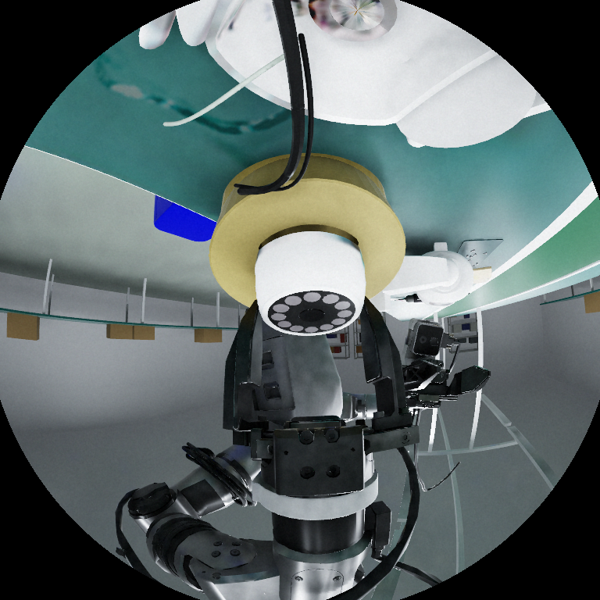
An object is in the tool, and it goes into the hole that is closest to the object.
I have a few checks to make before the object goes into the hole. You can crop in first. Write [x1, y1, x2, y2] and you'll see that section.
[200, 200, 370, 370]
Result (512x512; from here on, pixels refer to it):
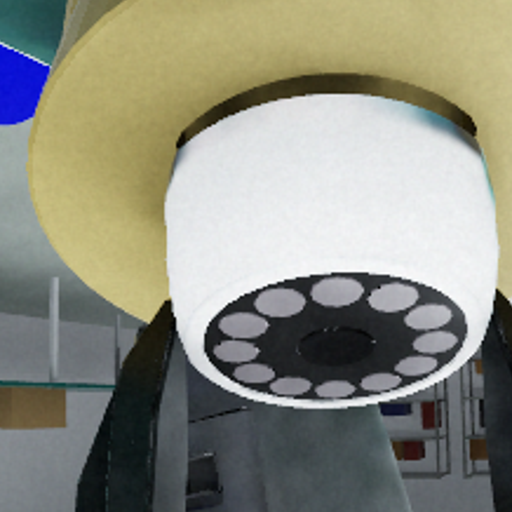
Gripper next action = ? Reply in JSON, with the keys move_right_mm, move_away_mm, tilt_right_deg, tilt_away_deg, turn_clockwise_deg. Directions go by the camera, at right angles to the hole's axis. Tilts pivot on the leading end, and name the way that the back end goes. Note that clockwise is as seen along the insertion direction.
{"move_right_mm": 0.5, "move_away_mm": 3.0, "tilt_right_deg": 1, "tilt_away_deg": 0, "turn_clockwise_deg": 0}
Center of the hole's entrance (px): (328,213)
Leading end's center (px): (328,233)
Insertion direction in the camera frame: [-0.04, -0.84, 0.54]
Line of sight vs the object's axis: 52 degrees
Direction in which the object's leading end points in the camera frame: [-0.03, -0.84, 0.54]
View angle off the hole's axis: 50 degrees
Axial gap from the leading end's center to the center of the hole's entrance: 8.3 mm
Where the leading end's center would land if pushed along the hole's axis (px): (325,205)
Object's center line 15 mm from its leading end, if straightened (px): (333,289)
